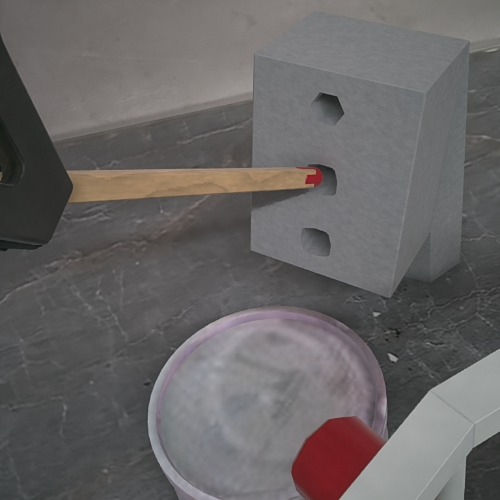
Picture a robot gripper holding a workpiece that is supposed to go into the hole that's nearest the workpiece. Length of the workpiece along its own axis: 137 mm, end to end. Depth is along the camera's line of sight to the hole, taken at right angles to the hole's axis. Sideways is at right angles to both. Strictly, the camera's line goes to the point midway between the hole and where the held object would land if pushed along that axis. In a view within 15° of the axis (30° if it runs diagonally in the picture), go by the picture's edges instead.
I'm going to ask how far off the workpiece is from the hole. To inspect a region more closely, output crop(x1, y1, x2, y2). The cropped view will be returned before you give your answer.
crop(220, 130, 360, 270)
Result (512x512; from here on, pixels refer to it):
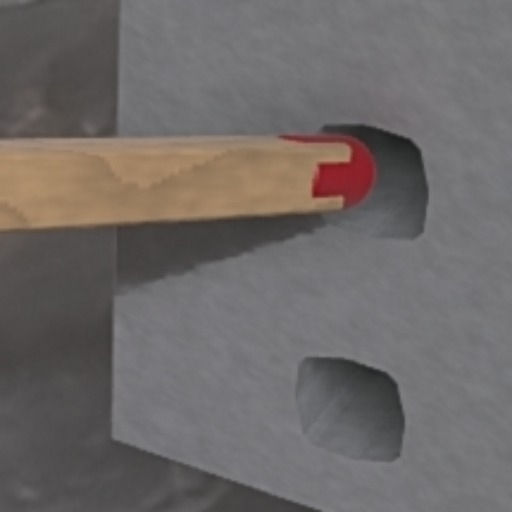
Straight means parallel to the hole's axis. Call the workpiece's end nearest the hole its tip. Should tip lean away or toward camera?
toward
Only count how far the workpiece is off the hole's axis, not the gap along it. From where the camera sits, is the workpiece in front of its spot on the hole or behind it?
in front
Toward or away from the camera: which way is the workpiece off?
Toward the camera
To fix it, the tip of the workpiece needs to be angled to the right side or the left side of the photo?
It needs to be angled to the left side.
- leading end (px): (356, 171)
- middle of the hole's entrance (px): (369, 182)
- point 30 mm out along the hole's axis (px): (230, 335)
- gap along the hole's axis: 1.5 mm
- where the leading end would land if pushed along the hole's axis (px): (362, 164)
